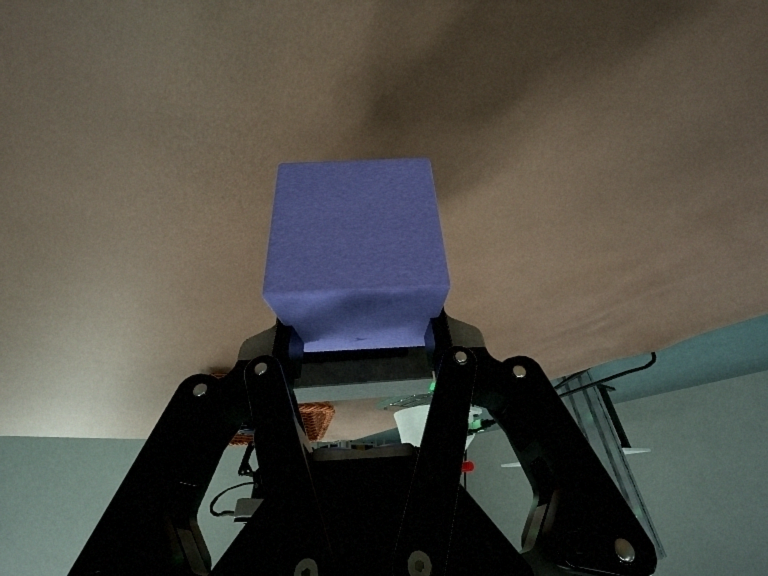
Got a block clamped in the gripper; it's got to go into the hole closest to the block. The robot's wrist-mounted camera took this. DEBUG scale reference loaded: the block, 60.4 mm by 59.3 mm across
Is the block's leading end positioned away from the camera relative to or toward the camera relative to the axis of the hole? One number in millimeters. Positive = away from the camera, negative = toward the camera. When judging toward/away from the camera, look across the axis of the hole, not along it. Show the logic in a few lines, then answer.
Leading end at (364, 294), hole at (350, 310)
Gap along the axis ≈ 20.7 mm
Pushed straight in, it lands at (366, 313)
Its miss has a component of 5.7 px toward the camera
Scale that way ≈ 1.52 px/mm
Offset = 5.7 / 1.52 = 3.8 mm
Answer: -3.8

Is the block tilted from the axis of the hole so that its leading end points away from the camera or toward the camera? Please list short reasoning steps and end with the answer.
If it were straight, the block would be seen about 31° from end-on
It's seen about 26° from end-on
Its back end leans 31 - 26 = 5° toward the camera, so its leading end points away from the camera
Answer: Away

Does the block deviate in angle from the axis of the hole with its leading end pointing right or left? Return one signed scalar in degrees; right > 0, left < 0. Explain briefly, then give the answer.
Leading end at (364, 294)
50 mm back along its center line: (357, 238)
If it were straight, that would be at (355, 228)
The difference has a component of 0.4 px right
At about 2.57 px/mm, that's 0.4 / 2.57 = 0.2 mm
Its back end leans asin(0.2 / 50) = 0° that way
Answer: 0
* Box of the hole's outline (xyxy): [293, 264, 408, 364]
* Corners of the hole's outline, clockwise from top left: (300, 271), (398, 264), (408, 356), (293, 364)
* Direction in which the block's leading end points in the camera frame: [0.00, 0.45, 0.89]
